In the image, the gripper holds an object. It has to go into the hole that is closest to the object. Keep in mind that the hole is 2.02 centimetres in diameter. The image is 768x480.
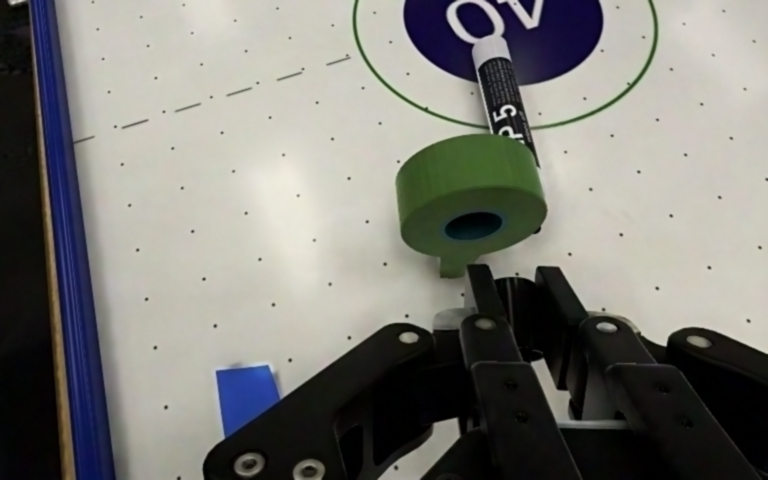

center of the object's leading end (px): (510, 285)
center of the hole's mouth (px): (473, 226)
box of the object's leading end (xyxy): [485, 276, 535, 294]
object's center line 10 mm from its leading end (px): (512, 315)
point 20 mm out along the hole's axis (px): (483, 279)
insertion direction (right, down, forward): [-0.08, -0.89, 0.46]
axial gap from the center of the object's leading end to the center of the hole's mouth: 25 mm
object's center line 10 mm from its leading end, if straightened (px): (516, 315)
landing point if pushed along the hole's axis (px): (496, 219)

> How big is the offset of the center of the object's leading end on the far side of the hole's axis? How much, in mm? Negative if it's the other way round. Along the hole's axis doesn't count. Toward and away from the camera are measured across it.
-2

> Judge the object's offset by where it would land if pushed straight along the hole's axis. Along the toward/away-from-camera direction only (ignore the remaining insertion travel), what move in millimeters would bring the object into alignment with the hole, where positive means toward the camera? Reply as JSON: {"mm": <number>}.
{"mm": -2}

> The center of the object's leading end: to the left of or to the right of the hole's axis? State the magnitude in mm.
right, 8 mm

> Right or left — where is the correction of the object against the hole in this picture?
Left

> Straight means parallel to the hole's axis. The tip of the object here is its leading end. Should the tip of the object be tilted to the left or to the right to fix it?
The tip should be tilted to the left.

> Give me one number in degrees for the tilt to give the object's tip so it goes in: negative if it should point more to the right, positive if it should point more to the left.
+7°
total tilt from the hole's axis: 7 degrees
